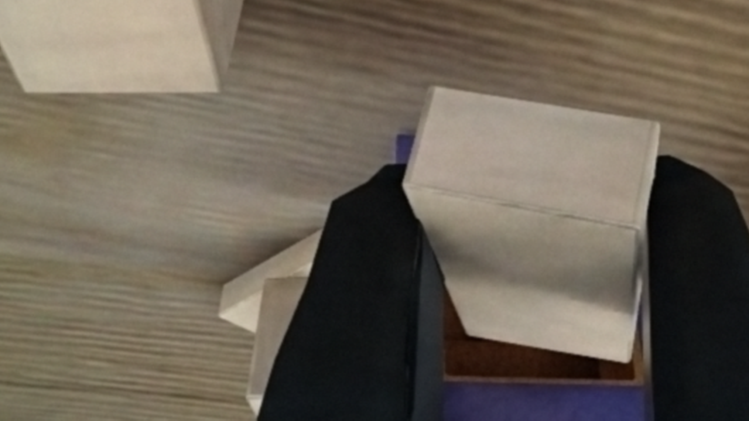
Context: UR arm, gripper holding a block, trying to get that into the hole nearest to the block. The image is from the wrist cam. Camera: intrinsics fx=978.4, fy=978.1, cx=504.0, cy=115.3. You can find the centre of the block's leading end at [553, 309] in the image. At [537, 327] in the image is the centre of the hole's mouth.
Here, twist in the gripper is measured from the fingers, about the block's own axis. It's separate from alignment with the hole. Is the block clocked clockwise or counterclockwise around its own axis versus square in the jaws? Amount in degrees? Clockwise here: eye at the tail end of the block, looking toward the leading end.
clockwise, 12°

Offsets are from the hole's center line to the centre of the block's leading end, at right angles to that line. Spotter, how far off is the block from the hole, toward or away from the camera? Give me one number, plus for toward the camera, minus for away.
+2 mm

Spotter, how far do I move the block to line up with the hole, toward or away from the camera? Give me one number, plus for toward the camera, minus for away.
-2 mm

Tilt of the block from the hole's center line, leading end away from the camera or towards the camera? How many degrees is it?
away, 16°

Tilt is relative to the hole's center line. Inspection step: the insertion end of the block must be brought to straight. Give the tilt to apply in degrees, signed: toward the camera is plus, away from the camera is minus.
16°

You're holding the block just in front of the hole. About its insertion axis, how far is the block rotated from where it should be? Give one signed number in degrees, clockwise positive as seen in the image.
+14°

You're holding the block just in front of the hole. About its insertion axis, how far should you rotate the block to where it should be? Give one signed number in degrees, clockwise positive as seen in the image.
-14°
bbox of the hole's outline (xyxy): [443, 275, 635, 380]
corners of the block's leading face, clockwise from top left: [481, 256], [642, 284], [629, 365], [463, 335]
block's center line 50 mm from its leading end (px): [536, 189]
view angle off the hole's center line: 31°
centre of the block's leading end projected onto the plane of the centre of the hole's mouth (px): [543, 338]
